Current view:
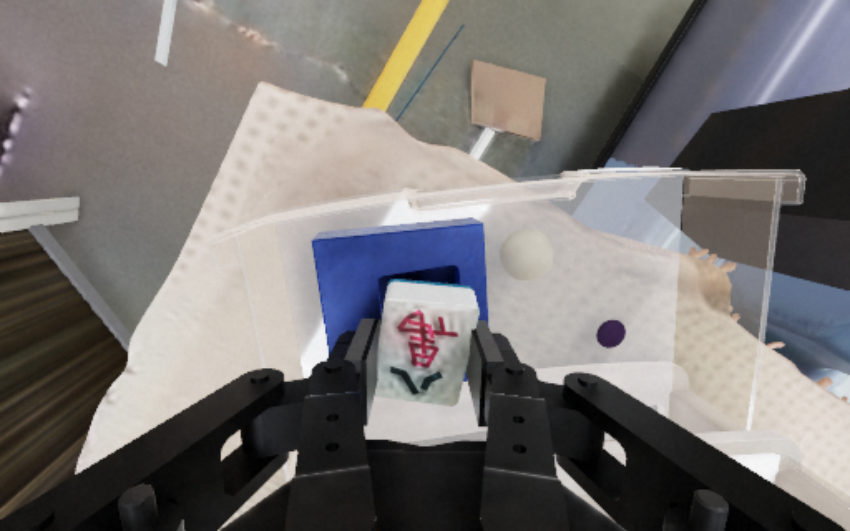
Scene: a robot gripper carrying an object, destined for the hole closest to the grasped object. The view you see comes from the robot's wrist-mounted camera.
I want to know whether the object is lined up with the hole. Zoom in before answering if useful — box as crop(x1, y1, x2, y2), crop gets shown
crop(300, 230, 480, 410)
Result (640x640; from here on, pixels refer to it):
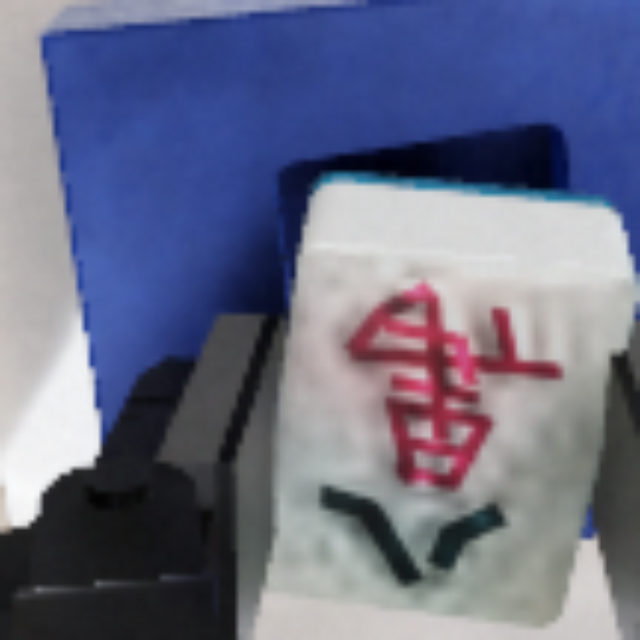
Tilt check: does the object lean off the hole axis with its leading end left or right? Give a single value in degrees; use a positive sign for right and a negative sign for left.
+8
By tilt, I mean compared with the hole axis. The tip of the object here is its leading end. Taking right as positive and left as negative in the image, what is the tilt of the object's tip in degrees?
8°
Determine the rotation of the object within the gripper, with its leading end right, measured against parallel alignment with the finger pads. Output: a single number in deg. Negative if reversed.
0
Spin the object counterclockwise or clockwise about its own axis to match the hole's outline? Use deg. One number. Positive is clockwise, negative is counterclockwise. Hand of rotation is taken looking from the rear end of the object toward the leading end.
-13
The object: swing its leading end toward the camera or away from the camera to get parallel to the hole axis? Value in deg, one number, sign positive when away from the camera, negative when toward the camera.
+7
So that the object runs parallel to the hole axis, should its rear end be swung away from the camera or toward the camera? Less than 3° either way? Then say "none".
toward
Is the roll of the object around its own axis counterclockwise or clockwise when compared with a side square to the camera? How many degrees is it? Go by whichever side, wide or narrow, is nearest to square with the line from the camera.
clockwise, 9°
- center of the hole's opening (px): [435, 318]
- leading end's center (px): [439, 349]
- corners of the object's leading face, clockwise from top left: [316, 152], [623, 197], [548, 525], [270, 489]
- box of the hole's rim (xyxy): [269, 121, 588, 507]
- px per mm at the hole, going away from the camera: 7.8
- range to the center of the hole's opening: 17.5 cm
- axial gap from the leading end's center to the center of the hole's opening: 9.0 mm
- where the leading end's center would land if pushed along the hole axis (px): [431, 321]
